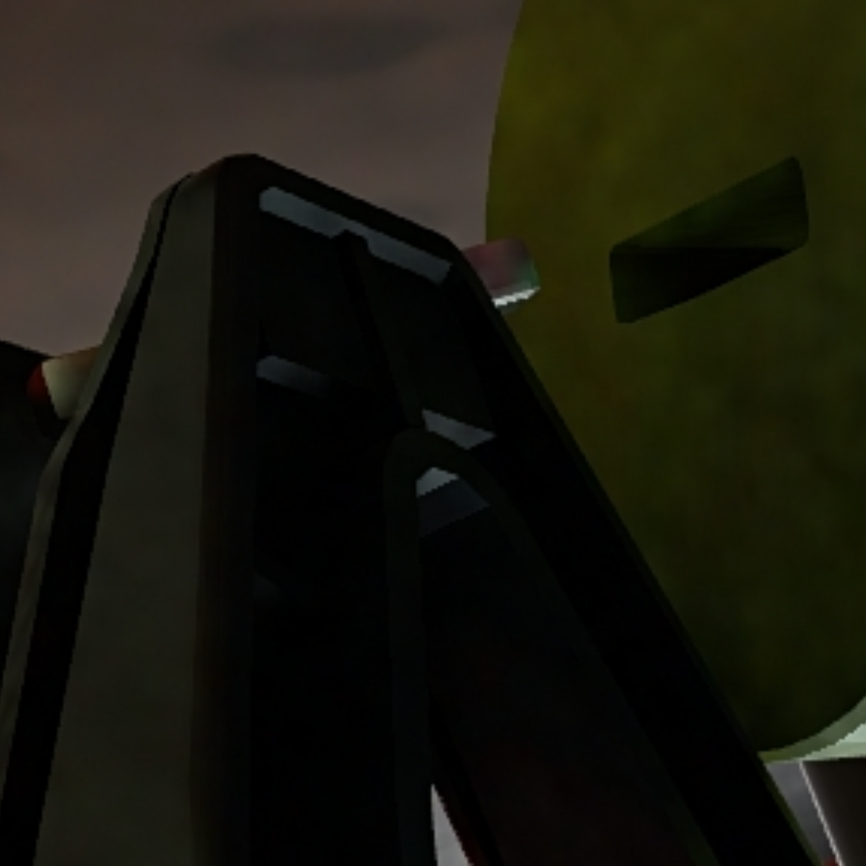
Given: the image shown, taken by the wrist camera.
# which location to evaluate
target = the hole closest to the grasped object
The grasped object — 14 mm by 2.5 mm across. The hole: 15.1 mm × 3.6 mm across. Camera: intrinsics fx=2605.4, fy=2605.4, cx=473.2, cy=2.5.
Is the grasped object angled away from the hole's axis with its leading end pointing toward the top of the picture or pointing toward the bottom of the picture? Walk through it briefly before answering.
Leading end at (523, 271)
20 mm back along its center line: (38, 403)
If it were straight, that would be at (29, 263)
The difference has a component of 140.3 px toward the bottom of the picture
At about 28.04 px/mm, that's 140.3 / 28.04 = 5.0 mm
Its rear end leans asin(5.0 / 20) = 14° that way, so its leading end points toward the top of the picture
Final answer: up

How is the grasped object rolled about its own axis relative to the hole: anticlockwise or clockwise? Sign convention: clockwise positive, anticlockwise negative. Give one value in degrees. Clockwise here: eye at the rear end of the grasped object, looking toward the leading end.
-6

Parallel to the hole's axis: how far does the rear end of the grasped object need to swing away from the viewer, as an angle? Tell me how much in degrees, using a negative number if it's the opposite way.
-1

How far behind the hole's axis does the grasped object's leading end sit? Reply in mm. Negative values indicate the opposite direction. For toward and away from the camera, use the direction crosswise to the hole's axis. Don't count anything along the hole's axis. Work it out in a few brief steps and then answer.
Leading end at (523, 271), hole at (703, 247)
Gap along the axis ≈ 7.2 mm
Pushed straight in, it lands at (680, 273)
Its miss has a component of 22.2 px away from the viewer
Scale that way ≈ 12.91 px/mm
Offset = 22.2 / 12.91 = 1.7 mm
Final answer: 1.7

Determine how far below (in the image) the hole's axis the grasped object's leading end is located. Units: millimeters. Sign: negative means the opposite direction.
1.1

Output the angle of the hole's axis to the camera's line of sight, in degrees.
59°

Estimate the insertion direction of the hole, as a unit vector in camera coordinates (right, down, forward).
[0.90, 0.06, 0.44]

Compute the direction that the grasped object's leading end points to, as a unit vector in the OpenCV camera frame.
[0.88, -0.19, 0.43]
